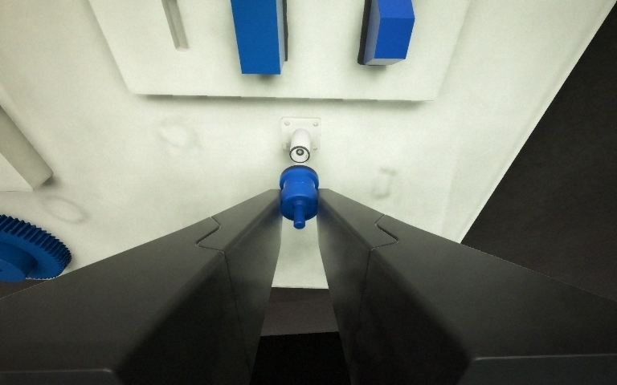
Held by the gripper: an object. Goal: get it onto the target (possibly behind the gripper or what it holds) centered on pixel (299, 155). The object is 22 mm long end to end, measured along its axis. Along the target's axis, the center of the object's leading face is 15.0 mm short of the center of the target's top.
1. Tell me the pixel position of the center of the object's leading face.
x=299, y=179

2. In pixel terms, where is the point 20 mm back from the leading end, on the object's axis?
x=299, y=220

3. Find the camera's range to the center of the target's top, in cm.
11.0 cm

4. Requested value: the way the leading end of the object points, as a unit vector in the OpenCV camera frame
[-0.03, -0.68, 0.73]

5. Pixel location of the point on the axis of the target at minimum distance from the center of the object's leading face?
x=297, y=178

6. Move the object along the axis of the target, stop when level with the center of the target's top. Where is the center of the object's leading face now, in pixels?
x=301, y=156
